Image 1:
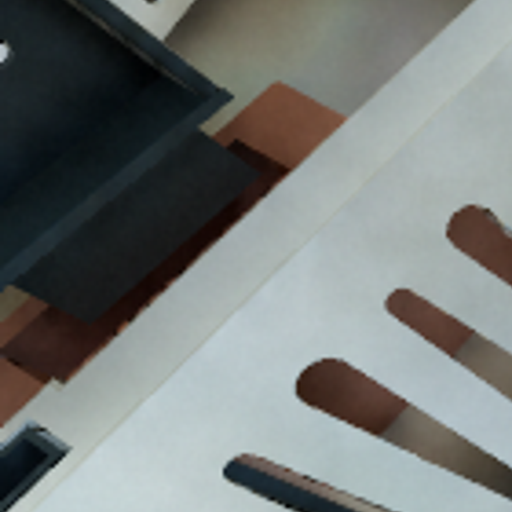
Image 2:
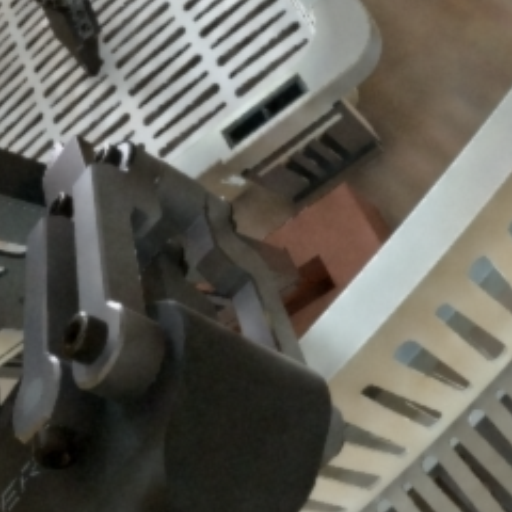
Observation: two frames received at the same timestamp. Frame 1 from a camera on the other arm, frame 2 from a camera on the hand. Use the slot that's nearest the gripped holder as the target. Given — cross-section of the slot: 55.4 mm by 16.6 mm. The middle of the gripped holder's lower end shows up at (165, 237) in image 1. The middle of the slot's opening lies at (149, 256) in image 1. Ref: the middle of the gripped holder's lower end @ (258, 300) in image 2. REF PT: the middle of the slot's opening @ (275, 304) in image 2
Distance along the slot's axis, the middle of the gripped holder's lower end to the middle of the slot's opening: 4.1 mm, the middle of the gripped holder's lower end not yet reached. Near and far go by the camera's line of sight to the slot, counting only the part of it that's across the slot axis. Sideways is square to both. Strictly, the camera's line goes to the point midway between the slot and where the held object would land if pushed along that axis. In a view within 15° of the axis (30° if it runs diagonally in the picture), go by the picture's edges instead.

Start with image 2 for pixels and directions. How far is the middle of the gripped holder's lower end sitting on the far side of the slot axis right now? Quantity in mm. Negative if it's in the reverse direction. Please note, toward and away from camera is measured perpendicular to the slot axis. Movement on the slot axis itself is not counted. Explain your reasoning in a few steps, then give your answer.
Image 2: leading end at (258, 300), slot at (275, 304)
Image 1: leading end at (165, 237), slot at (149, 256)
Let g be the gap along the axis, d the offset away from image 2's camera, and s the offset downward in image 2
s ≈ 0.2 mm
In image 2 it looks 7.3 mm out along the axis: 0.45 g + 0.9 d = 7.3
In image 1 it looks 0.6 mm out along the axis: 0.77 g - 0.45 d + 0.44 s = 0.6
Solving: g = 4.2 mm, d = 6.0 mm
Final answer: 6.0
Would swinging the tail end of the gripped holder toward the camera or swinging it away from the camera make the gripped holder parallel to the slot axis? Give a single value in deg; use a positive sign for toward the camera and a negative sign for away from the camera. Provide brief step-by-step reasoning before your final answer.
Leading end at (258, 300)
50 mm back along its center line: (200, 289)
If it were straight, that would be at (198, 284)
The difference has a component of 3.2 px toward the camera
At about 2.26 px/mm, that's 3.2 / 2.26 = 1.4 mm
Its tail end leans asin(1.4 / 50) = 2° that way, so its leading end points away from the camera
Final answer: -2
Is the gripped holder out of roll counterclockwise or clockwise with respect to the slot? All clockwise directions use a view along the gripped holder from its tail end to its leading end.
Clockwise
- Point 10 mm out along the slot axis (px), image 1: (106, 231)
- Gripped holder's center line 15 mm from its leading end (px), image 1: (97, 195)
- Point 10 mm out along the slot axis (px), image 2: (265, 301)
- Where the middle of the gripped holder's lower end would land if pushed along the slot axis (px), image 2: (263, 301)
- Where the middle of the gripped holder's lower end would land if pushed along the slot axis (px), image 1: (182, 247)
